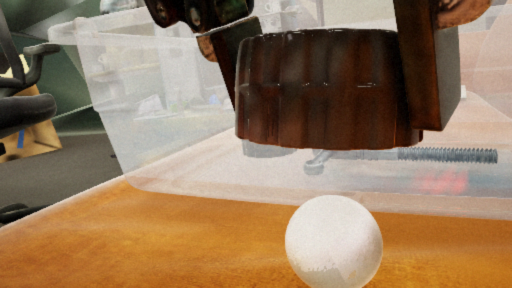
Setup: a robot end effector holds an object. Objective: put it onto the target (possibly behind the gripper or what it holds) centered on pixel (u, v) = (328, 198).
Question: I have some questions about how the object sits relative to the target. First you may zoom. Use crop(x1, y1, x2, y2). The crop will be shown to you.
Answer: crop(190, 0, 450, 260)
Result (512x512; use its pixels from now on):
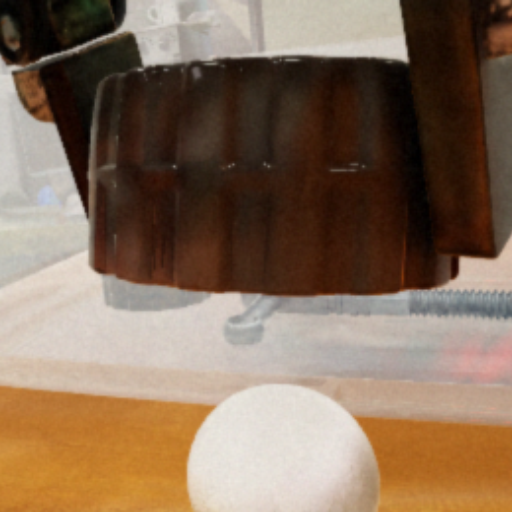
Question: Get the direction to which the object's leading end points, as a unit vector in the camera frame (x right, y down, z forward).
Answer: [-0.01, 0.99, 0.15]
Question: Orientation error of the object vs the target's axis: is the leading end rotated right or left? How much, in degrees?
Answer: 7° left
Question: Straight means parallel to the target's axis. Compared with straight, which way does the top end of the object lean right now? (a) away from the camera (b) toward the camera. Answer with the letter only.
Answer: a
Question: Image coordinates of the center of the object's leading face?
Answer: (263, 269)
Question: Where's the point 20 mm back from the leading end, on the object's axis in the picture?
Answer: (268, 152)
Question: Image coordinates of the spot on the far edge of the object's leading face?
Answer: (260, 251)
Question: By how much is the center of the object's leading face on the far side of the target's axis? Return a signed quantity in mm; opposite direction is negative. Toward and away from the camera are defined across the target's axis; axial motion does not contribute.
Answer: -7.2
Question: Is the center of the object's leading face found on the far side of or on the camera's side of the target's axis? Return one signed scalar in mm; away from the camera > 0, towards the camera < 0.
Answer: -7.2
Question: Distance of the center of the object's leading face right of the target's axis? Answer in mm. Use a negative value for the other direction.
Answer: +0.4
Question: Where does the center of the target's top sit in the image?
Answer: (272, 391)
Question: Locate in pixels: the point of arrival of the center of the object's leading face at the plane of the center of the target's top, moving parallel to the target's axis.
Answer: (276, 405)
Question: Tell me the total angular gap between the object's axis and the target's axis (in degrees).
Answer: 8
